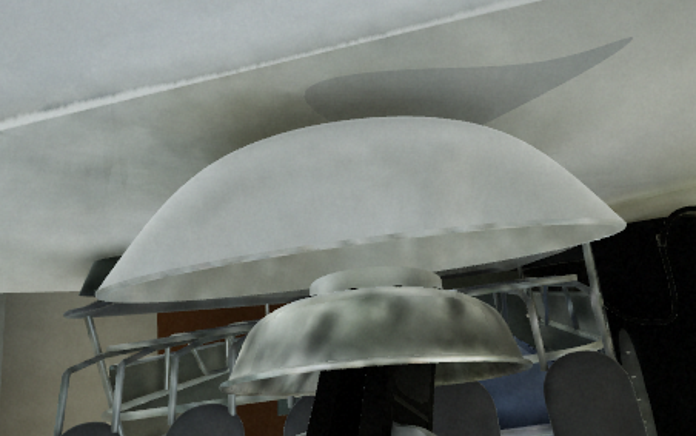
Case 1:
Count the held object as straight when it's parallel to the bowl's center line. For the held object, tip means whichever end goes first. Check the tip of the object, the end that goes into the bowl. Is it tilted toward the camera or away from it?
Away from it
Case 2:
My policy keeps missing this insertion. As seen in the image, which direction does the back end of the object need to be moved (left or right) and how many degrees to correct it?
Right, 4.9 degrees
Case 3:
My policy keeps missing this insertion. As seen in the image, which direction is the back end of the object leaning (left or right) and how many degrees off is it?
Left, 4.9 degrees
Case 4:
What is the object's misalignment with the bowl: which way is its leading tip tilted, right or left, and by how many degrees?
Right, 4.9 degrees
